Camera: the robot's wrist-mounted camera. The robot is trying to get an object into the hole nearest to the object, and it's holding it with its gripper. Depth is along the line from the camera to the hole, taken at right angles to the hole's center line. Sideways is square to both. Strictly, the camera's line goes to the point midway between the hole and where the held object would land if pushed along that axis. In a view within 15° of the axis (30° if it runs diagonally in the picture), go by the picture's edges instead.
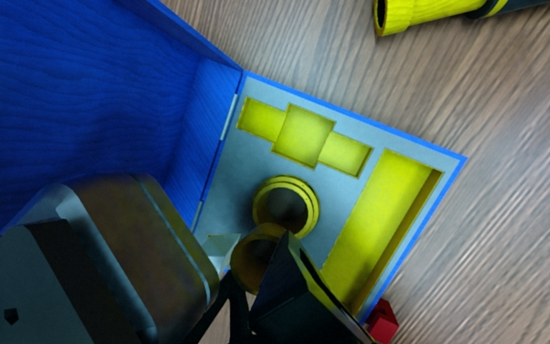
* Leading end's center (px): [270, 243]
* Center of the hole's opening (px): [281, 212]
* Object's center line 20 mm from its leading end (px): [265, 257]
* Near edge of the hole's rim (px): [291, 189]
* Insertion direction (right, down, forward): [0.18, -0.19, 0.97]
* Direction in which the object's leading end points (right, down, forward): [0.13, -0.14, 0.98]
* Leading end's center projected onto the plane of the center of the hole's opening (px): [275, 232]

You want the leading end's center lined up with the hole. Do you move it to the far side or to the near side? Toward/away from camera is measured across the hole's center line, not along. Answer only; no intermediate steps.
Near side

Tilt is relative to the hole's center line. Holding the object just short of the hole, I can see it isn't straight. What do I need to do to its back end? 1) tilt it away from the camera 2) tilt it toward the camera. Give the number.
1

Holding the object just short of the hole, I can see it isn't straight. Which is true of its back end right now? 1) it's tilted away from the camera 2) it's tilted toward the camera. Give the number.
2
